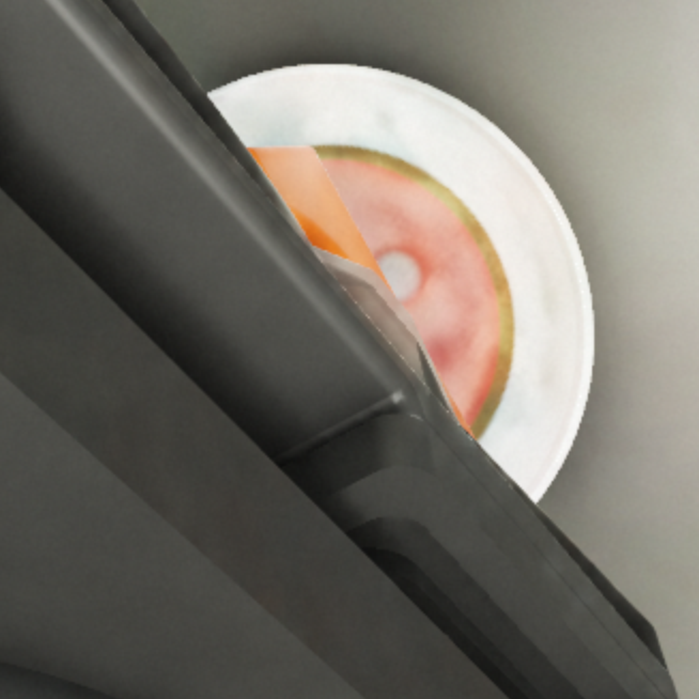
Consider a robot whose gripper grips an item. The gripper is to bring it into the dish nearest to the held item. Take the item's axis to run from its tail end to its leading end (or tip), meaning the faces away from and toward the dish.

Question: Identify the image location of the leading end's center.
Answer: (327, 352)
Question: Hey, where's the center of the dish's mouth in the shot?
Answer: (320, 332)
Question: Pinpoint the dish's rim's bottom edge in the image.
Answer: (320, 589)
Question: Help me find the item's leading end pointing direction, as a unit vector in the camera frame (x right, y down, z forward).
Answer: [0.23, -0.07, 0.97]
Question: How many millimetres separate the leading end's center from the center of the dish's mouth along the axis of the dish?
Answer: Unclear when looking along the axis: probably 0 to 6 mm. A side view would settle it.
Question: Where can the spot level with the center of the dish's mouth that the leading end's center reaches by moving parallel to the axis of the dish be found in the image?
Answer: (331, 350)
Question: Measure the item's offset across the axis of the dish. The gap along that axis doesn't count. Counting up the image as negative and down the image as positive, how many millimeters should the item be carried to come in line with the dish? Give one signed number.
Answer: -2.8 mm
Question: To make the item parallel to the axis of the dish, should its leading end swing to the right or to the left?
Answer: left
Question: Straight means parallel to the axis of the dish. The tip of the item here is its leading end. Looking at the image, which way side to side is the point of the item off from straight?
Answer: Right
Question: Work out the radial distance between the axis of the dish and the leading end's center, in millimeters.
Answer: 3.4 mm
